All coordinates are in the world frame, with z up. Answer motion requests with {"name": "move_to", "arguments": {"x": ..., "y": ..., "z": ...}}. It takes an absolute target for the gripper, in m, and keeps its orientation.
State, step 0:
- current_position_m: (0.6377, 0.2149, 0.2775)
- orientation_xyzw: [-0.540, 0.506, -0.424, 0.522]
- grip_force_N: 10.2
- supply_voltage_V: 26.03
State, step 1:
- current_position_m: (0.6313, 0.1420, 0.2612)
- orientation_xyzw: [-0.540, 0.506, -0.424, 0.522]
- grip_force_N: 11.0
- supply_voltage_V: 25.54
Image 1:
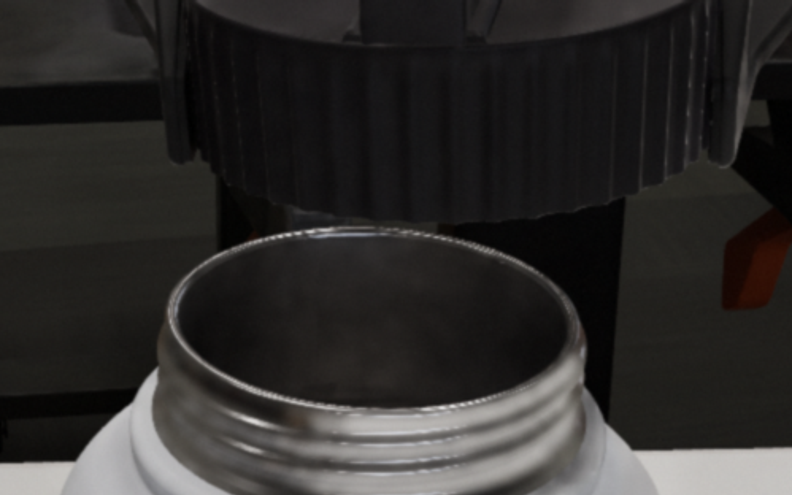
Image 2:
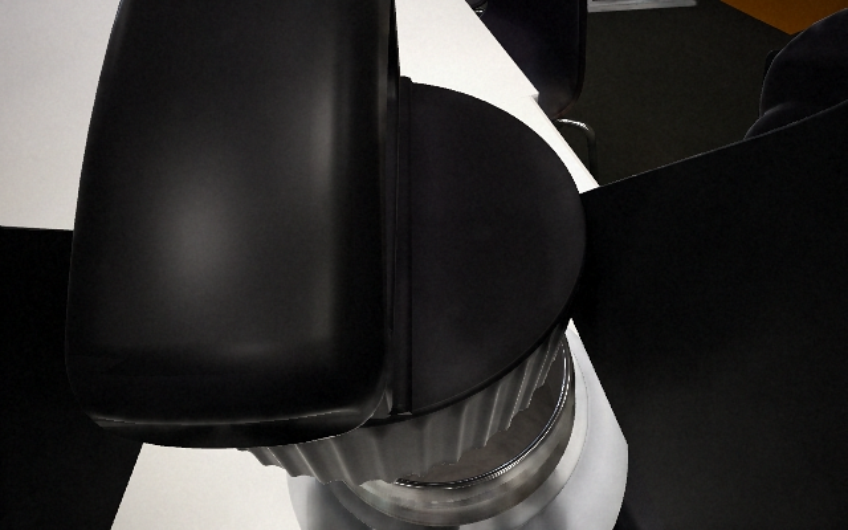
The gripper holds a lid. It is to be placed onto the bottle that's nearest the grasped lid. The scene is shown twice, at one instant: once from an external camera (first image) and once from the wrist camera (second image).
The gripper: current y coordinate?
0.1420 m

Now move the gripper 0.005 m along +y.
{"name": "move_to", "arguments": {"x": 0.6313, "y": 0.1470, "z": 0.2612}}

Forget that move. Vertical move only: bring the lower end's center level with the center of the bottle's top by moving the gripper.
{"name": "move_to", "arguments": {"x": 0.6313, "y": 0.1420, "z": 0.2345}}
